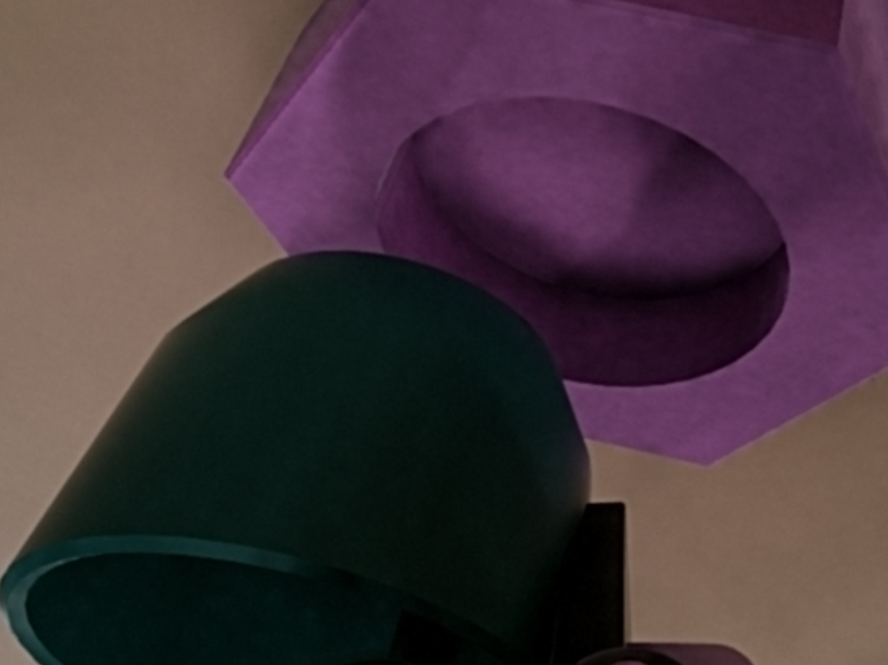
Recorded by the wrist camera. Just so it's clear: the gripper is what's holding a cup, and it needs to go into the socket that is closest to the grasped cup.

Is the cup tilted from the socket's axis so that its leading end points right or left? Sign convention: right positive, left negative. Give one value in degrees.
-2
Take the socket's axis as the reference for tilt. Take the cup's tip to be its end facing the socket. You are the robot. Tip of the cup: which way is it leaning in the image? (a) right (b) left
b
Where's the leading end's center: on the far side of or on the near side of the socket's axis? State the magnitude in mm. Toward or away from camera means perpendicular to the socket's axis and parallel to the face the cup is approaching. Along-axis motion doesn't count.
far side, 5.2 mm
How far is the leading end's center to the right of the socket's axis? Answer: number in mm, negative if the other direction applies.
-18.9
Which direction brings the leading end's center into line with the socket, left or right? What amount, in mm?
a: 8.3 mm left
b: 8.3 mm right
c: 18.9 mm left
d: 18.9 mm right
d
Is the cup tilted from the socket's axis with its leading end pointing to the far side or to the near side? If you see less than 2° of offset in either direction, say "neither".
neither
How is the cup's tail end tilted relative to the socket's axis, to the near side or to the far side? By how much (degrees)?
far side, 1°
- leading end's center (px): x=394, y=361
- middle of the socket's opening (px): x=578, y=257
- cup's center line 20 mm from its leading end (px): x=351, y=494
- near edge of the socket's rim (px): x=635, y=112
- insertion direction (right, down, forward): [0.21, -0.74, 0.64]
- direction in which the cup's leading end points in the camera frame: [0.17, -0.76, 0.62]
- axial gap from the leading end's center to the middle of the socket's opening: 22.2 mm
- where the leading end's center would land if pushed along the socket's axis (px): x=441, y=237
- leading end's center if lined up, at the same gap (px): x=541, y=384
